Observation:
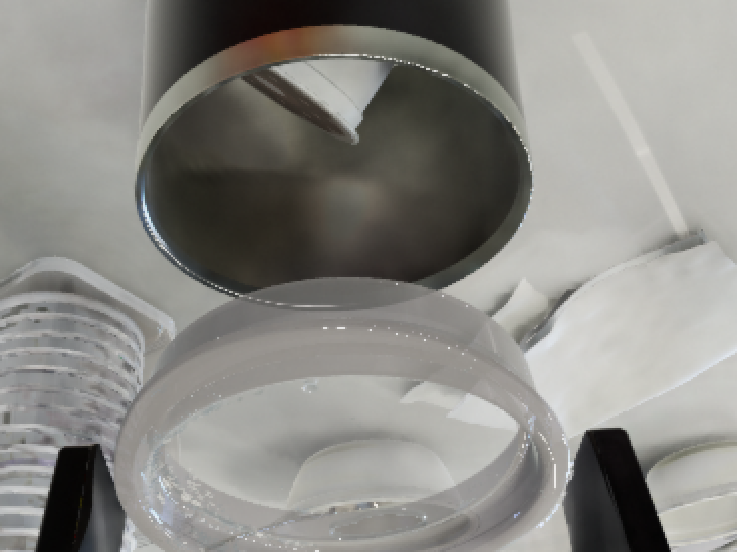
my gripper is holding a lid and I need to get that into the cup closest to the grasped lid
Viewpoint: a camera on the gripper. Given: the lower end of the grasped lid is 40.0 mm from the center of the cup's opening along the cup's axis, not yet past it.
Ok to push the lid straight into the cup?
No. Swing the lid's tail end 12° away from the camera, pivoting on its leading end. Shift the lid 11.8 mm toward the camera. Then slide it straight in.
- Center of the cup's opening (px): [334, 206]
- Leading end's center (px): [342, 418]
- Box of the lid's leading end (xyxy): [146, 275, 533, 514]
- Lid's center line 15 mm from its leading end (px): [345, 488]
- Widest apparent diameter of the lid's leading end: 387 px
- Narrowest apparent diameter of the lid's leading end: 236 px
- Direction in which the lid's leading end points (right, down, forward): [-0.06, -0.79, 0.61]
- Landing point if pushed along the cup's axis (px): [335, 242]
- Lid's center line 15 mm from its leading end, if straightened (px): [345, 496]
